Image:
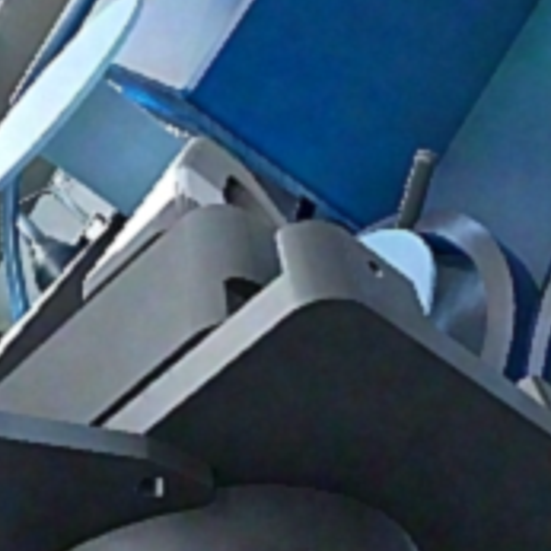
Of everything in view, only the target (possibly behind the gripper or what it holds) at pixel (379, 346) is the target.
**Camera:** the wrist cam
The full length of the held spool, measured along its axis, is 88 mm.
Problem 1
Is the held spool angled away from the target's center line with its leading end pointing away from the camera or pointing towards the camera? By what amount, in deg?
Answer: Towards, 9°
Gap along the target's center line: 8 mm
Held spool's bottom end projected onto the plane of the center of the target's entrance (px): (366, 337)
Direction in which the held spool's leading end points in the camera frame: [0.67, 0.58, 0.46]
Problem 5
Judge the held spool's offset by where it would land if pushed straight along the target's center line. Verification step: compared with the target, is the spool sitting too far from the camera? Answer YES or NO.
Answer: YES
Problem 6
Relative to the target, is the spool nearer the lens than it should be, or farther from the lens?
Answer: Farther
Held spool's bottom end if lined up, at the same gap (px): (359, 334)
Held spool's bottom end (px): (346, 325)
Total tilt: 10°
